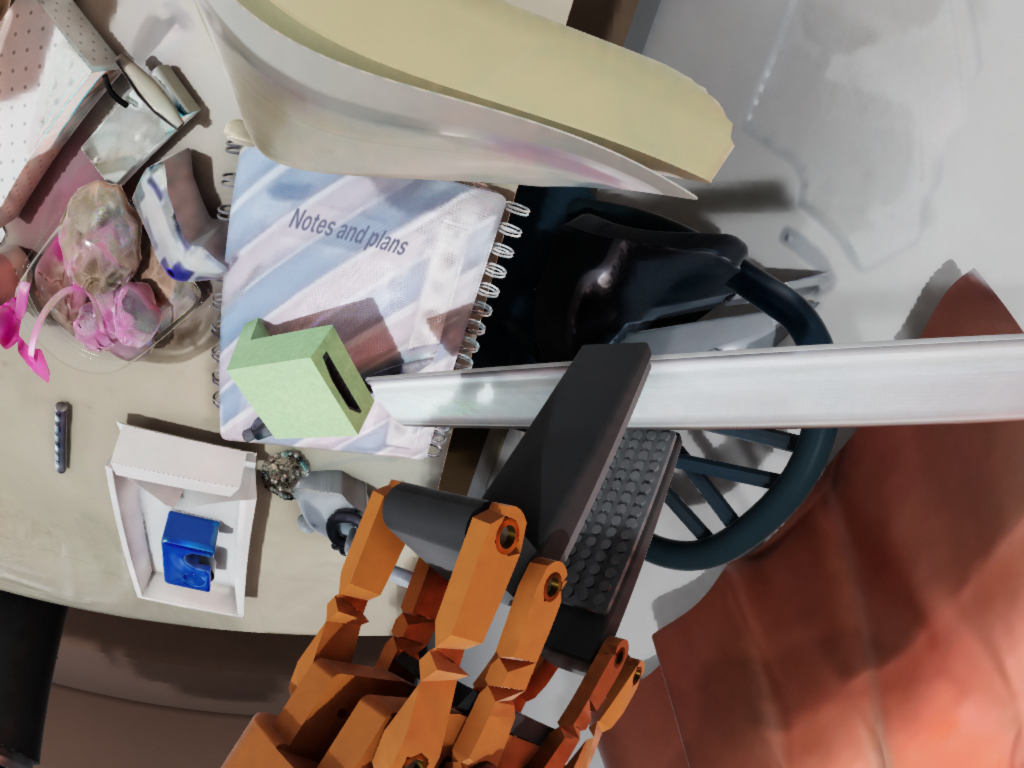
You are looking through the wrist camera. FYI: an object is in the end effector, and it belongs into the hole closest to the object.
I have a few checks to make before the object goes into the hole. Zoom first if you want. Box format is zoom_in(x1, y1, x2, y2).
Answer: zoom_in(290, 260, 620, 590)
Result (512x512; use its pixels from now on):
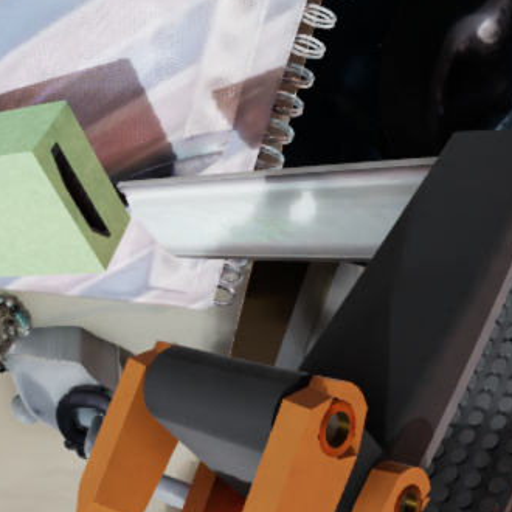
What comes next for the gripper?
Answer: Swing the object's rear end 20 deg away from the viewer, pivoting on its leading end. Move the object 9.8 mm toward the top of the picture and 7.2 mm away from the viewer. Then slide it straight in.
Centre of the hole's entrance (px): (80, 197)
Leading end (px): (147, 223)
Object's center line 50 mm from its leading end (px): (276, 221)
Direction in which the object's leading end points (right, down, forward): [-0.80, 0.04, 0.59]
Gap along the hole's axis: 28.5 mm
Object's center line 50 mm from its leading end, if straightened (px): (309, 211)
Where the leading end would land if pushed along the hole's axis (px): (69, 229)
